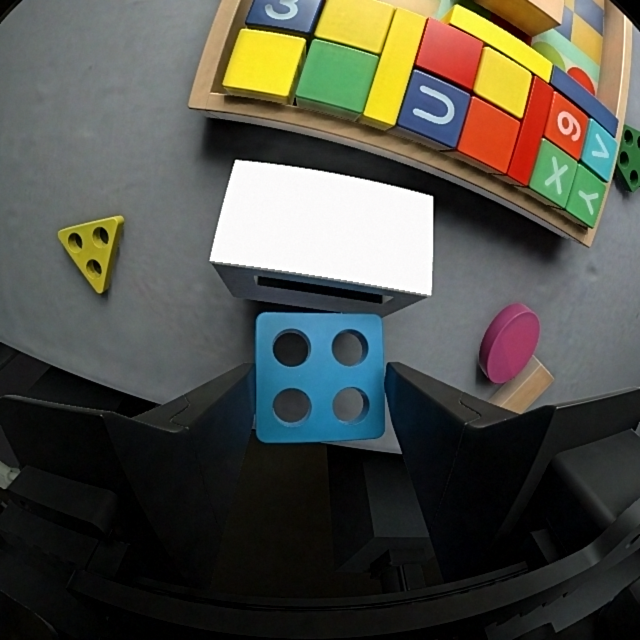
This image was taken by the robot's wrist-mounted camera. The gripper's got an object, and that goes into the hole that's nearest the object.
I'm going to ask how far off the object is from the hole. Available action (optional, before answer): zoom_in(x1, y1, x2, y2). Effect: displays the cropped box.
zoom_in(190, 250, 440, 500)
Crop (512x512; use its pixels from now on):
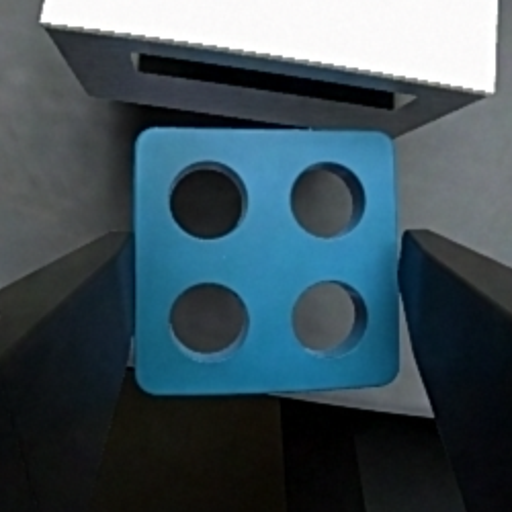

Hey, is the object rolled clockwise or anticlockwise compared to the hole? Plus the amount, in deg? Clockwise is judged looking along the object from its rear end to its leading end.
0.1° clockwise

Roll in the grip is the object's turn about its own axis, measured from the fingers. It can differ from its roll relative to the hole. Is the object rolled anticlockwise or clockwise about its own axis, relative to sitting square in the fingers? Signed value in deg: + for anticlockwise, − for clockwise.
-6.4

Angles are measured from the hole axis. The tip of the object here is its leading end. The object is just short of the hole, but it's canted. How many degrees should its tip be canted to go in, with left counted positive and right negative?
-7.7°

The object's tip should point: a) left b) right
b

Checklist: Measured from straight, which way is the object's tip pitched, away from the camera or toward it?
The tip is pitched 1.6° away from the camera.

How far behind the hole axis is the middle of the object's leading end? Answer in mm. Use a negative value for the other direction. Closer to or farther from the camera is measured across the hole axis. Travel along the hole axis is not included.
+0.2
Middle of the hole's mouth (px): [272, 82]
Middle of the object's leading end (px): [264, 133]
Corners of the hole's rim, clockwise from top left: [130, 51], [418, 96], [393, 110], [135, 71]
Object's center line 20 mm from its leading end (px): [266, 249]
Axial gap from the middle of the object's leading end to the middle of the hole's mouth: 9.1 mm
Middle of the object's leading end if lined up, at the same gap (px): [265, 133]
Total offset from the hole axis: 0.3 mm
